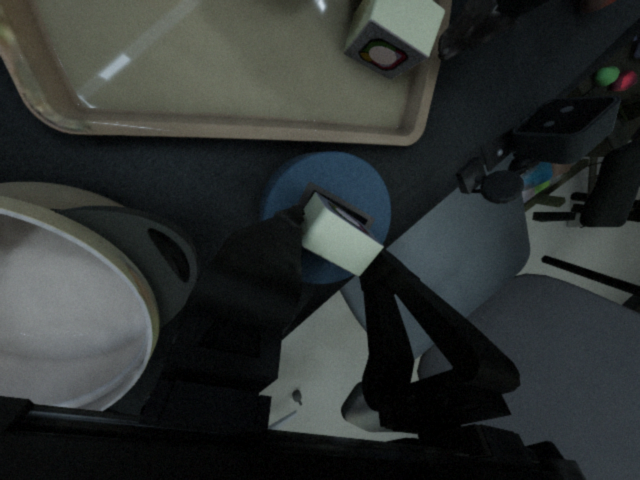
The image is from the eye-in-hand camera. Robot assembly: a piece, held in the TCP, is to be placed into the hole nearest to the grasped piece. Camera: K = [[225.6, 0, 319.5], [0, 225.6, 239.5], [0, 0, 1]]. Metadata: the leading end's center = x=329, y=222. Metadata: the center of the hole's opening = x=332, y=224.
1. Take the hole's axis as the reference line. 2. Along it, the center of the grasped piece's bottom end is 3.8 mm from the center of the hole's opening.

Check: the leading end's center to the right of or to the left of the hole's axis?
left
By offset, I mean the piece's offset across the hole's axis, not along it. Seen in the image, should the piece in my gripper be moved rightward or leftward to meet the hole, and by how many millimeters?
Rightward, 3.3 mm
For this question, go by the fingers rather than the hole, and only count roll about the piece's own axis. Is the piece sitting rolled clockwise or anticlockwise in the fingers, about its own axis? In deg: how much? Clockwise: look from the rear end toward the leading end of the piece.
clockwise, 7°
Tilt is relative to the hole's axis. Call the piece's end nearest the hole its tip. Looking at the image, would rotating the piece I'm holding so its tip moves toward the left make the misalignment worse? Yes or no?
No
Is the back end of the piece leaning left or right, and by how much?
Left, 9°
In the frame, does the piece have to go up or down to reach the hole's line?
It has to go down in the frame.
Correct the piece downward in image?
Yes
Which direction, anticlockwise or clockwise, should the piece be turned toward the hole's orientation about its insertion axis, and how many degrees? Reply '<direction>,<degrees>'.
anticlockwise,5
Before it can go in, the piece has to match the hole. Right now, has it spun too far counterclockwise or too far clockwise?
clockwise
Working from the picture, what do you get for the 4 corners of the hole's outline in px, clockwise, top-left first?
x=313, y=189, x=368, y=219, x=348, y=254, x=292, y=230
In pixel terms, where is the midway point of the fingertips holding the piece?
x=332, y=229
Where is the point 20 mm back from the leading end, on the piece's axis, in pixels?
x=336, y=234
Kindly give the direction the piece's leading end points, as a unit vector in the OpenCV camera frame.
[-0.15, -0.40, 0.90]
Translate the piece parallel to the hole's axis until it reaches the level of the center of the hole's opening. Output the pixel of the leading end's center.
x=327, y=220
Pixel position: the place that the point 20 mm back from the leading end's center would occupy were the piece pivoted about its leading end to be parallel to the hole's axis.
x=342, y=231
